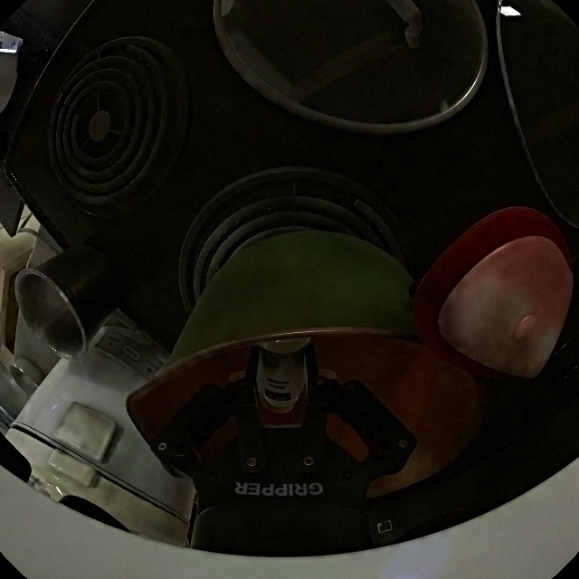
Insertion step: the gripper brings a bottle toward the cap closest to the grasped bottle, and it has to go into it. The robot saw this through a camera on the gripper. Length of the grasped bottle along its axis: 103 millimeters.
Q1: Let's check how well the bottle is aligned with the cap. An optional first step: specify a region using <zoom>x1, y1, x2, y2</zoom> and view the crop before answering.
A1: <zoom>240, 290, 370, 420</zoom>
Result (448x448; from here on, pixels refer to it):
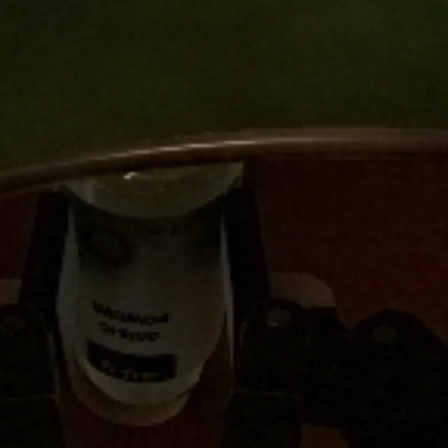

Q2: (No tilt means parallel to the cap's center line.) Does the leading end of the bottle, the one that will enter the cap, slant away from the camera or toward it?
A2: away

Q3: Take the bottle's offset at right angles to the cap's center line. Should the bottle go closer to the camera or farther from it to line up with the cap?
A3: Farther

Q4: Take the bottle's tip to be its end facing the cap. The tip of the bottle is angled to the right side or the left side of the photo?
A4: It is angled to the right side.

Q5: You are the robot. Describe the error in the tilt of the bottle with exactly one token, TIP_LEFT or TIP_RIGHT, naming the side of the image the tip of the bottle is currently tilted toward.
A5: TIP_RIGHT

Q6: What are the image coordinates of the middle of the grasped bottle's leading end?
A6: (143, 351)

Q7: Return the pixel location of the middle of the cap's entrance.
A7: (137, 351)

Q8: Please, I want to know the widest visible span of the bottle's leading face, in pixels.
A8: 121

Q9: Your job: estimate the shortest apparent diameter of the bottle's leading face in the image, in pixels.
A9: 103

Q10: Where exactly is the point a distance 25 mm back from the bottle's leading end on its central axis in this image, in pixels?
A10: (144, 307)

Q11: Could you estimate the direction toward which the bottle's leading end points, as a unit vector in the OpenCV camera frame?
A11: [-0.03, 0.78, 0.62]

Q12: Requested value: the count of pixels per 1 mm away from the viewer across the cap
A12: 2.5

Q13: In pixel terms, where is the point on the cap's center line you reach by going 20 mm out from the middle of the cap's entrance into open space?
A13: (150, 309)

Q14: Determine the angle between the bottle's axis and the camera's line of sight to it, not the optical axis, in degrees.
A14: 30

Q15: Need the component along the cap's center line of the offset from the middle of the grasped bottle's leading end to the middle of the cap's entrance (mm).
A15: 6.6

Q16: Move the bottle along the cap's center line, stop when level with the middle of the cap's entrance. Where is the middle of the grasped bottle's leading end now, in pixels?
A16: (139, 365)
